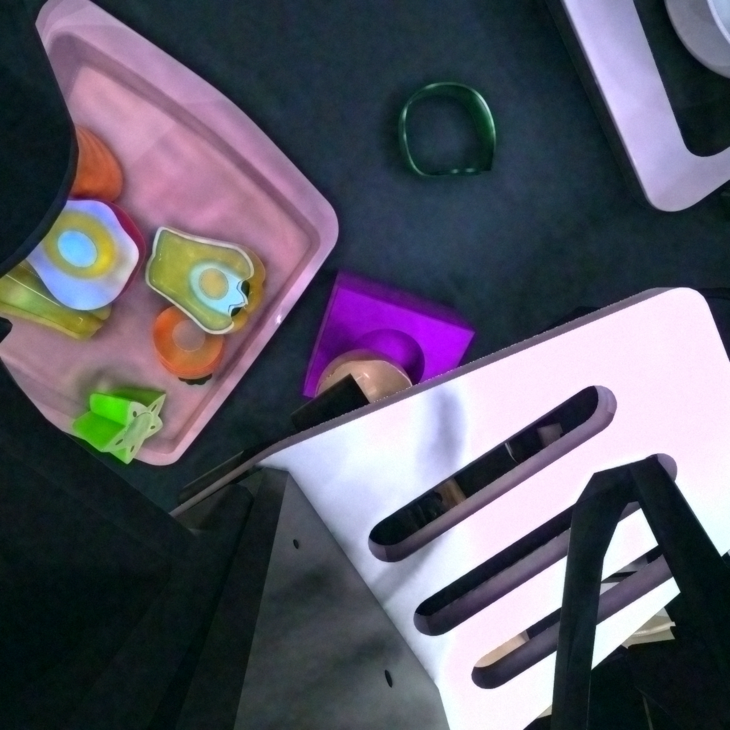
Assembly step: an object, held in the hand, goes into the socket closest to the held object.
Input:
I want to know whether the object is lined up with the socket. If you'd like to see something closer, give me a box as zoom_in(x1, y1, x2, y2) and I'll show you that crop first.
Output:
zoom_in(250, 230, 470, 450)
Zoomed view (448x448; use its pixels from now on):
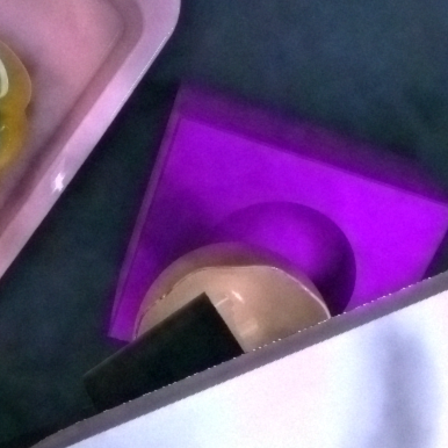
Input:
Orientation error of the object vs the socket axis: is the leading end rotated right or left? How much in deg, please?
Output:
1° left
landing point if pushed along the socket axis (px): (224, 271)
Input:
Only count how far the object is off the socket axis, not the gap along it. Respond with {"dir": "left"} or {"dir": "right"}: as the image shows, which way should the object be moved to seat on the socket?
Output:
{"dir": "right"}
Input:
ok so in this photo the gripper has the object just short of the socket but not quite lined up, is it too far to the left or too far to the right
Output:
too far to the left
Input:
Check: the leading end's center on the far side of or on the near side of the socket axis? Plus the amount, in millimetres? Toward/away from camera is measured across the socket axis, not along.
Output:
4.4 mm to the near side
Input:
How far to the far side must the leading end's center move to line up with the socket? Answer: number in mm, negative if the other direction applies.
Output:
4.4
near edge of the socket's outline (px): (263, 202)
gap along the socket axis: 10.5 mm
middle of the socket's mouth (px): (273, 279)
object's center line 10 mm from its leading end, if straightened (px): (227, 309)
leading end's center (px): (225, 290)
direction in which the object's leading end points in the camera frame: [-0.08, -0.47, 0.88]
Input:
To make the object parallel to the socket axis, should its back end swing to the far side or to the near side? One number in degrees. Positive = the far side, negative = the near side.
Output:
-1
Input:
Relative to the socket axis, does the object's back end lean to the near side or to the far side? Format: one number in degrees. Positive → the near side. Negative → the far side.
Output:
-1
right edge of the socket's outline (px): (356, 266)
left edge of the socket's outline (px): (191, 291)
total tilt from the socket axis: 2°
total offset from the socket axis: 13.6 mm
